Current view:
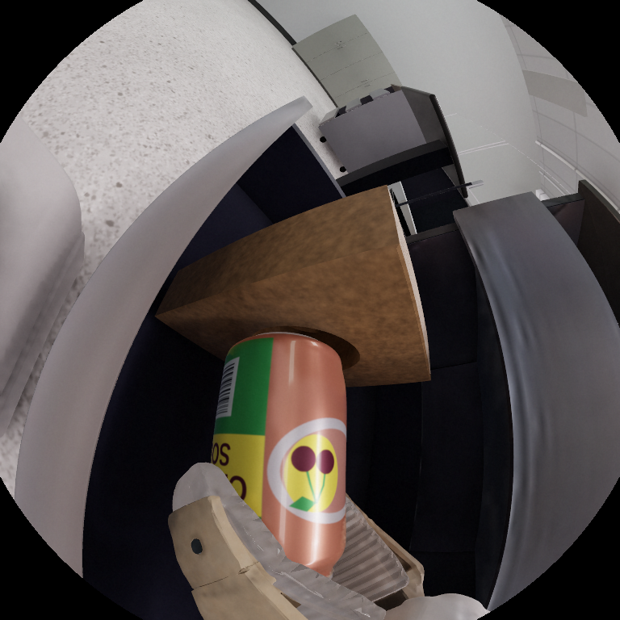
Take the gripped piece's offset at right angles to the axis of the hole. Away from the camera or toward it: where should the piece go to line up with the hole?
Away from it
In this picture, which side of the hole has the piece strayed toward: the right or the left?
It has strayed toward the left.
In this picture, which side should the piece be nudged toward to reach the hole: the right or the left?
It should be nudged toward the right.
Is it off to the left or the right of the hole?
left
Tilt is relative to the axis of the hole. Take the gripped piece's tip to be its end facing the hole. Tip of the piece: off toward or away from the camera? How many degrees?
Away, 5°
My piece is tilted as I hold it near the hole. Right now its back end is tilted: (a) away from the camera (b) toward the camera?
b
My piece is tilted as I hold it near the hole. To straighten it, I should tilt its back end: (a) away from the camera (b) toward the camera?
a
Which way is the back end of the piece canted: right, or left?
It's canted right.
